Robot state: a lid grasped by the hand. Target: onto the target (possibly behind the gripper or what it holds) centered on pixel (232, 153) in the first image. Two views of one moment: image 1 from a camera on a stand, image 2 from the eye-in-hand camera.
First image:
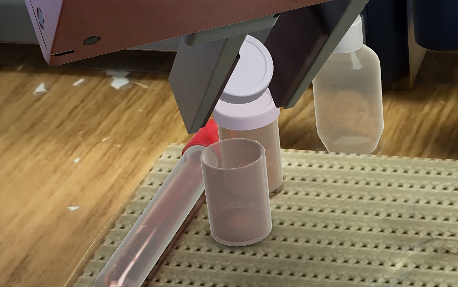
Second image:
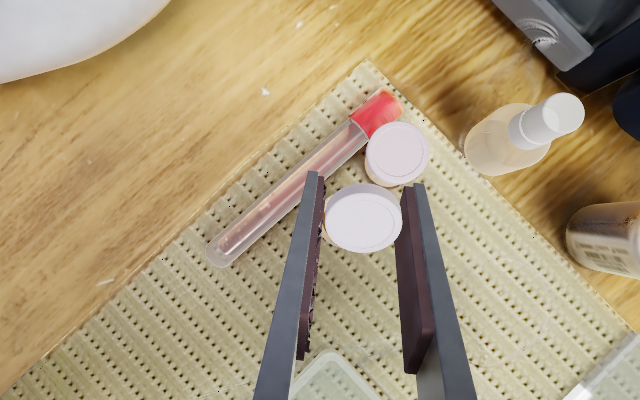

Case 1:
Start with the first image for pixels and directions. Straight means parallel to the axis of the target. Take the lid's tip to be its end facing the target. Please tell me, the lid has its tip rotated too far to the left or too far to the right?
Too far to the left.
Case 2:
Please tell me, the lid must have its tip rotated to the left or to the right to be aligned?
To the right.
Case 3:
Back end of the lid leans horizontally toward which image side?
Right
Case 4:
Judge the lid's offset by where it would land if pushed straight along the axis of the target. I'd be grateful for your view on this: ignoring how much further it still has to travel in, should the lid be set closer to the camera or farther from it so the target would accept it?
closer
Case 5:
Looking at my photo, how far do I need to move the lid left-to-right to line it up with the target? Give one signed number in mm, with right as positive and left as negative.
-3.8 mm
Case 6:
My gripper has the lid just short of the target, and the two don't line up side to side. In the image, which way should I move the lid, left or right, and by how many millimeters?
Left, 3.8 mm
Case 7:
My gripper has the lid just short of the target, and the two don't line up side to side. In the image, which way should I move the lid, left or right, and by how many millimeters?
Left, 3.8 mm
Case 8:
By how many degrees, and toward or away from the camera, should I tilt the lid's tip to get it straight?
37 degrees, toward the camera.
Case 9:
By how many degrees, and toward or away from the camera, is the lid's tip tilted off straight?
37 degrees, away from the camera.
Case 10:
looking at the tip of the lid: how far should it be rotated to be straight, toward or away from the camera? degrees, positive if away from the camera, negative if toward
-37°
